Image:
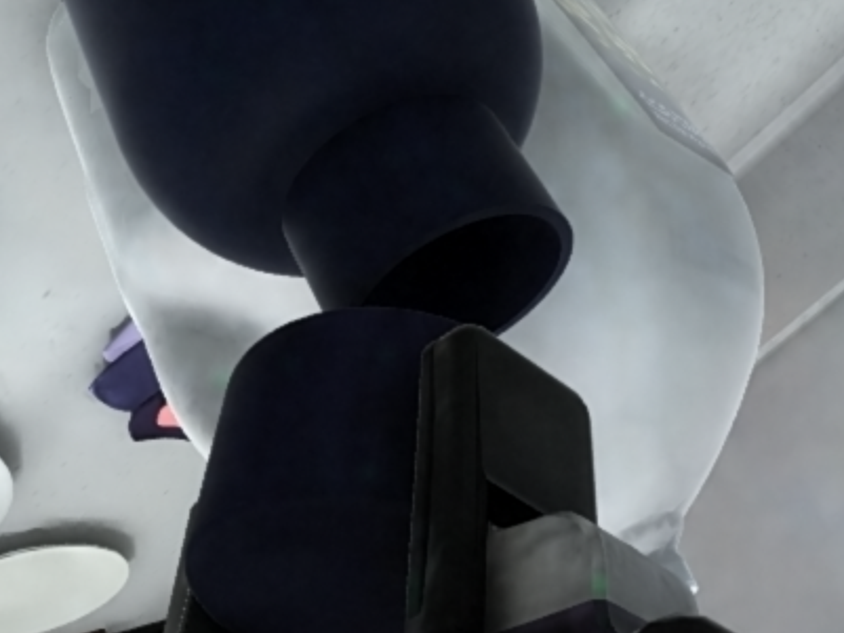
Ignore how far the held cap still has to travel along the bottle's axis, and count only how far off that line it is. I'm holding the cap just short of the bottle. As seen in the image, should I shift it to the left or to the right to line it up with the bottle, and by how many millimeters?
To the right, 16.4 mm

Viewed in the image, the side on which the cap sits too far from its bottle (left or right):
Left

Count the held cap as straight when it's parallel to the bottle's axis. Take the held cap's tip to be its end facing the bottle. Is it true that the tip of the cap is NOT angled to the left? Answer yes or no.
yes

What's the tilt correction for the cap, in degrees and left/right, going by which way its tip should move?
24° left

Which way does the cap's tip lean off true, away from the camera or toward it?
Away

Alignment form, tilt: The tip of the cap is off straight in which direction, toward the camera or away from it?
The tip is off straight by 22° away from the camera.
